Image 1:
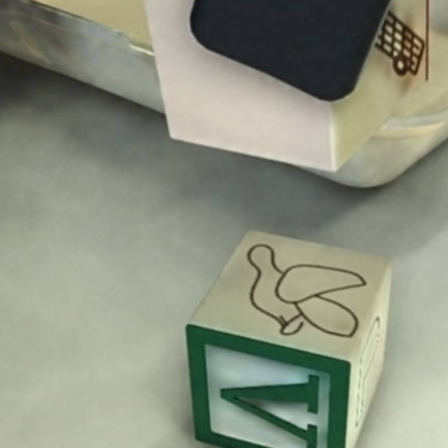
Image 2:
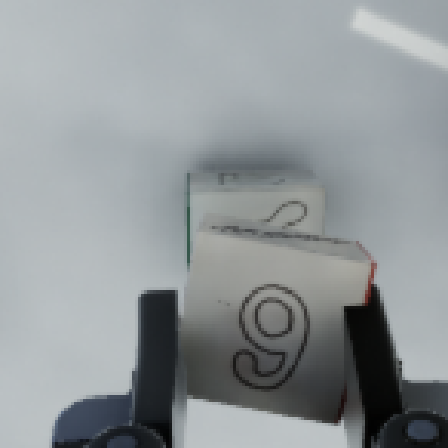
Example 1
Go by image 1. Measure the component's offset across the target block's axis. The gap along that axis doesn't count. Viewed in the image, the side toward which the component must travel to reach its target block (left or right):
Left
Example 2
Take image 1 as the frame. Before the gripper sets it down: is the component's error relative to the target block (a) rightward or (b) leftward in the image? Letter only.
a
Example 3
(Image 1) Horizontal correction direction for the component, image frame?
left
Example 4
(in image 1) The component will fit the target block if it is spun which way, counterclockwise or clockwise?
counterclockwise
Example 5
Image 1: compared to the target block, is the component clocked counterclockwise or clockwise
clockwise
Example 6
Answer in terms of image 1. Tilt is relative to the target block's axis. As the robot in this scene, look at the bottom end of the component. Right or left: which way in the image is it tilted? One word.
right
